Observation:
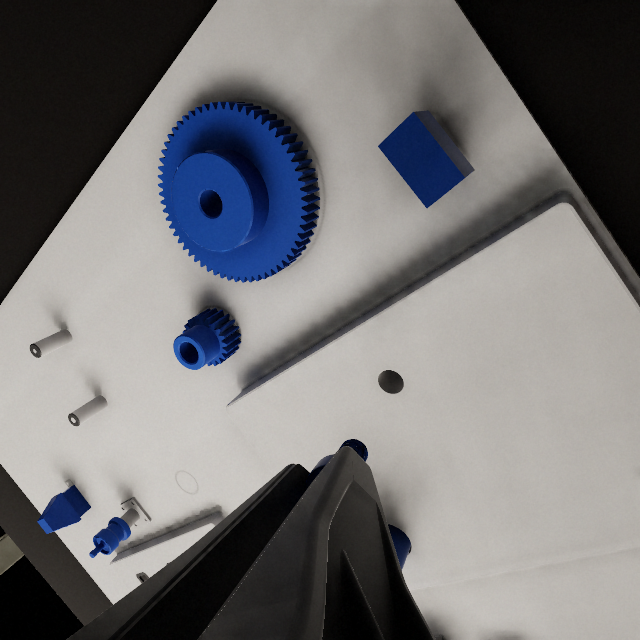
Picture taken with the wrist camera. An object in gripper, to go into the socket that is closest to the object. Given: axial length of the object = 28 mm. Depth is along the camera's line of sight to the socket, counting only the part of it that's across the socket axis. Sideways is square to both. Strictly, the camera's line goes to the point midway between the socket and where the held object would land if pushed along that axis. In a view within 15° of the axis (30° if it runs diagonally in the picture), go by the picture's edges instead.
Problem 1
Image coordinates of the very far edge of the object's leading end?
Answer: (346, 464)

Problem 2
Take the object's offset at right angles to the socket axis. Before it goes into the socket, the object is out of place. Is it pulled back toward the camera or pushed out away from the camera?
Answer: Pushed out

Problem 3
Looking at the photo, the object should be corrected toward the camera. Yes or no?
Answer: Yes

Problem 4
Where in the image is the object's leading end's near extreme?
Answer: (361, 440)

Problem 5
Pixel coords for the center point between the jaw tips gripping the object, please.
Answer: (325, 465)

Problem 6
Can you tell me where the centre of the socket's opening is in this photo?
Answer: (390, 382)

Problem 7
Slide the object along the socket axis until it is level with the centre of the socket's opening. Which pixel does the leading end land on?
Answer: (391, 390)

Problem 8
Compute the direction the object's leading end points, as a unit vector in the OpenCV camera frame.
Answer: [0.25, -0.07, 0.96]

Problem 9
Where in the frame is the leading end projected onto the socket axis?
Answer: (352, 442)

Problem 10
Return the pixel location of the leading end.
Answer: (354, 452)

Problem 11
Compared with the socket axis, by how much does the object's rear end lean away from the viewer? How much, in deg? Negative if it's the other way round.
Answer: -22
